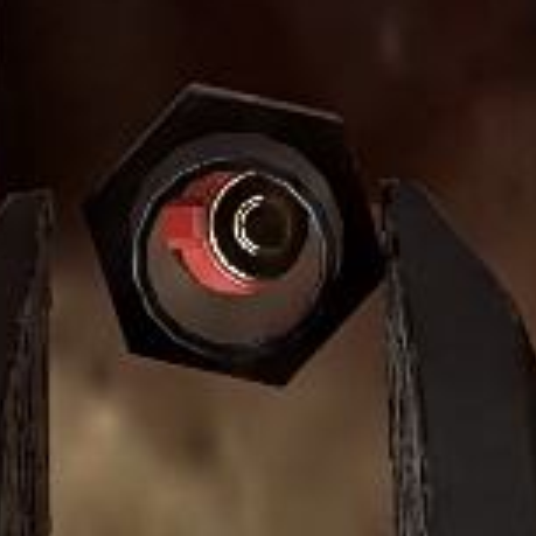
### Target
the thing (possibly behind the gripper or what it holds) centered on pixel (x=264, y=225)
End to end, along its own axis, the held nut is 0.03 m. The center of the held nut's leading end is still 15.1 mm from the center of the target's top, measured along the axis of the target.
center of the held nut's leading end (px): (236, 219)
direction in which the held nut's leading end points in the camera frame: [0.04, -0.03, 1.00]
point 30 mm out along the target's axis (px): (262, 228)
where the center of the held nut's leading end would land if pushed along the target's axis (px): (239, 219)
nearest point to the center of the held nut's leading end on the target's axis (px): (263, 226)
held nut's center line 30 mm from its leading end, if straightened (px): (228, 221)
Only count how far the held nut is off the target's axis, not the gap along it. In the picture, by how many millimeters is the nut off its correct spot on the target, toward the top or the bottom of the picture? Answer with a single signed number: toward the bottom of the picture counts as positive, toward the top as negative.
-1 mm
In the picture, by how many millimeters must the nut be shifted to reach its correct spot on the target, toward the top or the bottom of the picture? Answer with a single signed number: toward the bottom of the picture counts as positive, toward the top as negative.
+1 mm
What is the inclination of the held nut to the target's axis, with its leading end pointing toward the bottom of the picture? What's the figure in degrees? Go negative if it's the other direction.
-5
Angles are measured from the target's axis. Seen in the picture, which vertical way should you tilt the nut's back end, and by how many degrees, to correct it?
Up, 5°
